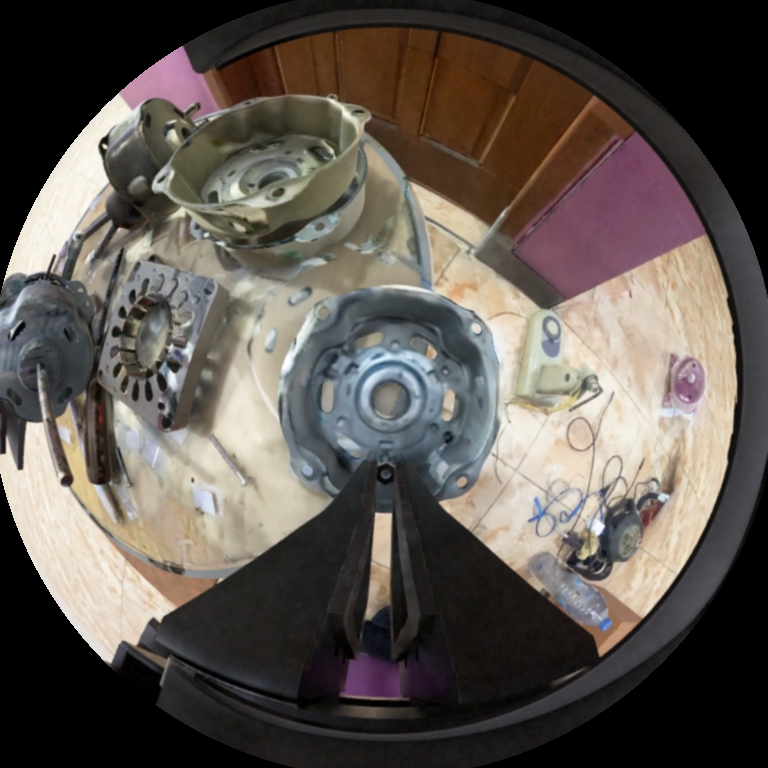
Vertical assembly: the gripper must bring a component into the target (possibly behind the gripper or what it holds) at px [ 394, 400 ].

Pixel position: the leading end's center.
(385, 471)
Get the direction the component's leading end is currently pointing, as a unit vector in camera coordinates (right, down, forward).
[0.02, 0.03, 1.00]
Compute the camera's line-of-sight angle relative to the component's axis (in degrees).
17
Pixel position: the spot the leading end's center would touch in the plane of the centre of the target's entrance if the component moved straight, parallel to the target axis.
(385, 469)
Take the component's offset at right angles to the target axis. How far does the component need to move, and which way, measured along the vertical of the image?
26.4 mm toward the top
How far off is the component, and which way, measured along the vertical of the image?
26.4 mm toward the bottom
